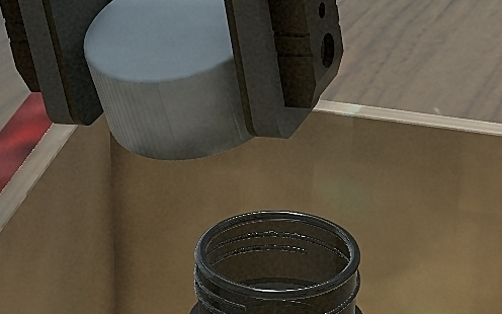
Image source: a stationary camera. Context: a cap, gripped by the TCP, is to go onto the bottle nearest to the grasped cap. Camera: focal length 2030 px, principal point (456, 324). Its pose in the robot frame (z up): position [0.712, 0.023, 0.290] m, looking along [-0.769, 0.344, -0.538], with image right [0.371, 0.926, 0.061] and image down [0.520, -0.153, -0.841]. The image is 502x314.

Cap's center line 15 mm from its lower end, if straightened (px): (200, 30)
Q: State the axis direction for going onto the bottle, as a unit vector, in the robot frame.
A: [0.00, 0.00, -1.00]
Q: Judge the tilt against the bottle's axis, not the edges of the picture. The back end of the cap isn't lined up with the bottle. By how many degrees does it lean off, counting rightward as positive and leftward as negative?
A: -14°
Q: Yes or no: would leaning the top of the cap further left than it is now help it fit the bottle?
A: no
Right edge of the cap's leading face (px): (293, 84)
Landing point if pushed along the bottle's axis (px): (201, 215)
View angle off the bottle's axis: 59°
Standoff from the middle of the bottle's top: 25.5 mm
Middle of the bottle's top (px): (278, 249)
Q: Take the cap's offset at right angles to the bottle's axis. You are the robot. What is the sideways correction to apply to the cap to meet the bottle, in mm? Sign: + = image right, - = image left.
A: +15.1 mm
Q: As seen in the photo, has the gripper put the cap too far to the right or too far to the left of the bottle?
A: It has put it too far to the left.
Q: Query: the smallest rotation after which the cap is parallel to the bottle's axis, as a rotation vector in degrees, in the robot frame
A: [-16, -5, 0]
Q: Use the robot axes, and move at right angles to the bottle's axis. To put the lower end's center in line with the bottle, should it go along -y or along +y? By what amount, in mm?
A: +y, 10.7 mm
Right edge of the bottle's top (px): (361, 249)
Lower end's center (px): (201, 101)
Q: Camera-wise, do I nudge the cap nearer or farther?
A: nearer
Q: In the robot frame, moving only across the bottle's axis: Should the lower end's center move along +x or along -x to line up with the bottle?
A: +x
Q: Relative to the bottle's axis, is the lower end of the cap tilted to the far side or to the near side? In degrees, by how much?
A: Far side, 9°
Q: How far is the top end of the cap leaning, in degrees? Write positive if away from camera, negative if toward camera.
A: -9°
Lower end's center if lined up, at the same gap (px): (280, 133)
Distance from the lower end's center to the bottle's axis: 20.0 mm
